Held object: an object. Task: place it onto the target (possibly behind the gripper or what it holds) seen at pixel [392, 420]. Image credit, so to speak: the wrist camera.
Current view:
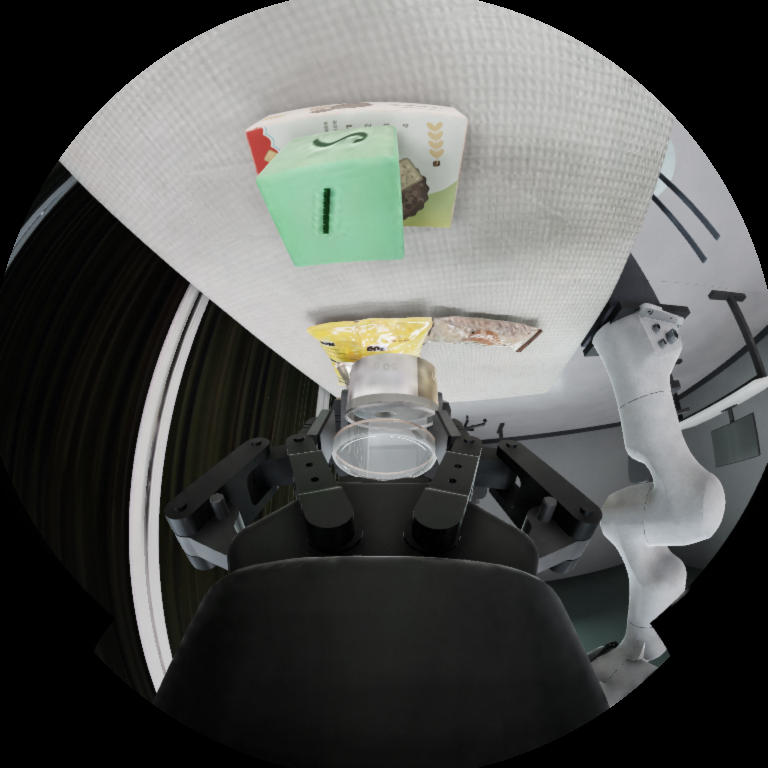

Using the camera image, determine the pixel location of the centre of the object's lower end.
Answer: (384, 449)
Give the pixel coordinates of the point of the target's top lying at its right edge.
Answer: (439, 421)
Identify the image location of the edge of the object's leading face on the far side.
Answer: (384, 473)
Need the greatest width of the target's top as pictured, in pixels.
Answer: 95 px
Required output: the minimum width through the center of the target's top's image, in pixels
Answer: 25 px
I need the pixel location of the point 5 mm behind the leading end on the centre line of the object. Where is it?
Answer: (384, 457)
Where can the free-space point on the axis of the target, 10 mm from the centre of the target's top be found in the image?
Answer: (391, 436)
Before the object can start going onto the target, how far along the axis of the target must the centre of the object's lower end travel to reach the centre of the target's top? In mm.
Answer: 18.3 mm
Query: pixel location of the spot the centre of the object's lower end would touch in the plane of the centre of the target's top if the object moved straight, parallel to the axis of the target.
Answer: (385, 420)
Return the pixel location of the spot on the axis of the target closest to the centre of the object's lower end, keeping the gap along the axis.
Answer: (391, 450)
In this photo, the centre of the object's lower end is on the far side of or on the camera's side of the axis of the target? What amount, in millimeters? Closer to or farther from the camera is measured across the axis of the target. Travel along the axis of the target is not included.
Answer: Unclear from this view: somewhere between 5.0 mm to the camera's side and 6.0 mm to the far side. I'd look again from closer, or from another side.
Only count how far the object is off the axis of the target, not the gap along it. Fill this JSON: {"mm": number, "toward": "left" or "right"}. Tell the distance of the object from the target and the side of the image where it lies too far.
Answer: {"mm": 4.3, "toward": "left"}
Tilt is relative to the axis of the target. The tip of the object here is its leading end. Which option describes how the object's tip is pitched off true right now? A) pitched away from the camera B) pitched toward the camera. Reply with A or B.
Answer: A
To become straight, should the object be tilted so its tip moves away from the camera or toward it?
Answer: It should be tilted so its tip moves toward the camera.
